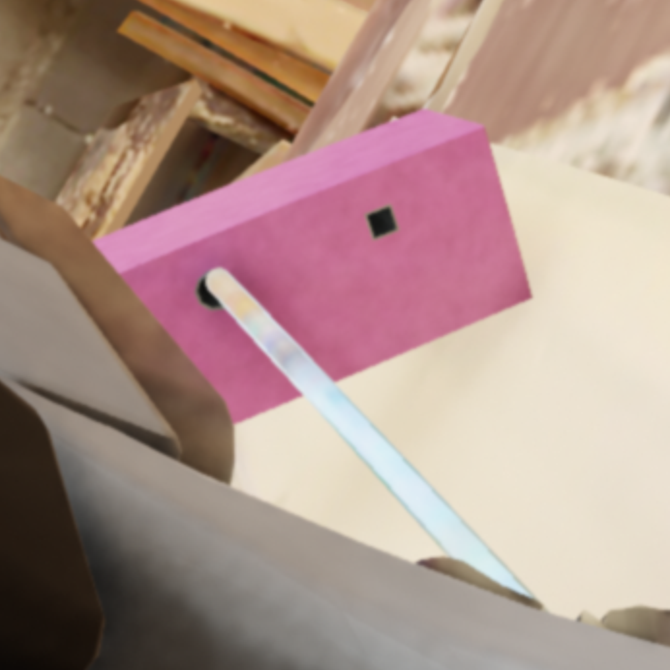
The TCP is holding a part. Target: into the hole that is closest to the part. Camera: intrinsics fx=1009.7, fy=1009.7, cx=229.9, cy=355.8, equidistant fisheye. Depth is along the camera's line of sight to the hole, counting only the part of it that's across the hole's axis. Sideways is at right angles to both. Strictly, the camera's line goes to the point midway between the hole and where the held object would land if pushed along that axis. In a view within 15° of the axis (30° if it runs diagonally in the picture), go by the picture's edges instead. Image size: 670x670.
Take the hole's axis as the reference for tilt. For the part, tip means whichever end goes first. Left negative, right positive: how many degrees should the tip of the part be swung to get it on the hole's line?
6°
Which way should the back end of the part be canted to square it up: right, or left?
It should be canted left.
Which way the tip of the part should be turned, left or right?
It should be turned to the right.
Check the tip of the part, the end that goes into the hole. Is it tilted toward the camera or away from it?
Toward the camera
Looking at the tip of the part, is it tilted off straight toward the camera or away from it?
Toward
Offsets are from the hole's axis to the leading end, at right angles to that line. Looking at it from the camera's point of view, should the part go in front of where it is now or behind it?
behind
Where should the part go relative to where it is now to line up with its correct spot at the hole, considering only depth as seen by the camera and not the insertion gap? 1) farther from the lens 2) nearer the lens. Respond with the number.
1
